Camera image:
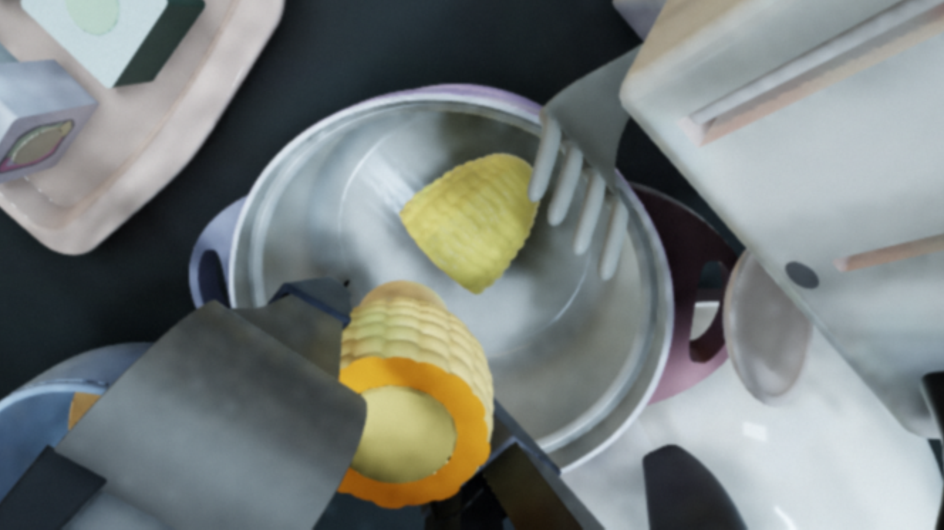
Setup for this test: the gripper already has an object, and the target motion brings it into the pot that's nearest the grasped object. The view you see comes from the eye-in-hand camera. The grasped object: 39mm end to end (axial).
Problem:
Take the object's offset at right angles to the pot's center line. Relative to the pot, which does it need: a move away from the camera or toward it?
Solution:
away
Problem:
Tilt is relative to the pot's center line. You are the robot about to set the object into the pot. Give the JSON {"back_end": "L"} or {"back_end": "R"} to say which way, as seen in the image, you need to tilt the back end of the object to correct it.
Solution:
{"back_end": "L"}
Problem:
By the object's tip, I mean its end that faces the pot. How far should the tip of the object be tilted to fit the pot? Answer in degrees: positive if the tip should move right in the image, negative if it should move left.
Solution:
+9°
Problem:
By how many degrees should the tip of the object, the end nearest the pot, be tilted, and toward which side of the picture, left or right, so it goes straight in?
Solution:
9° to the right
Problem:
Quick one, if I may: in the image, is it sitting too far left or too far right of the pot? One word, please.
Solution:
left
